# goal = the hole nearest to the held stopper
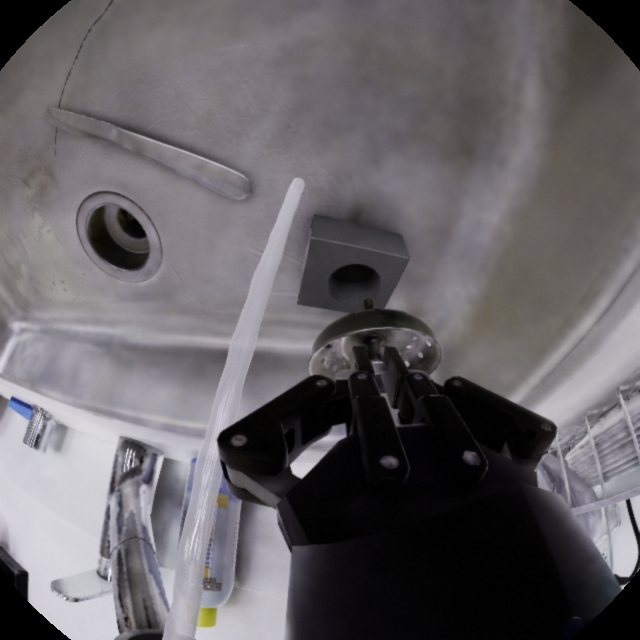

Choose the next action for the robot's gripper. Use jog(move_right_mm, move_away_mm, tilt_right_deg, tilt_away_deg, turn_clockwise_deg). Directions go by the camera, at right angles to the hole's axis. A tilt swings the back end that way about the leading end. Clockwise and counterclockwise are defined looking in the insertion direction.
jog(-8.5, 6.1, 0, -4, 0)
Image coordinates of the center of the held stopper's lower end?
(367, 300)
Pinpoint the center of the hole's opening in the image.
(354, 285)
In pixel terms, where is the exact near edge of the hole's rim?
(351, 264)
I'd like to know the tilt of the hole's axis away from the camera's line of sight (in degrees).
42
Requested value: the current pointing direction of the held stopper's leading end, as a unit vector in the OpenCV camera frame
[0.01, -0.79, 0.61]
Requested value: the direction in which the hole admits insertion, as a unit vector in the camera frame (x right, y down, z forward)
[0.03, -0.75, 0.66]
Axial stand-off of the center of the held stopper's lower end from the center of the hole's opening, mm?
23.7 mm
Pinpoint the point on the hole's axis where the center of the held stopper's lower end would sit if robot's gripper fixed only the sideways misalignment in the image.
(356, 308)
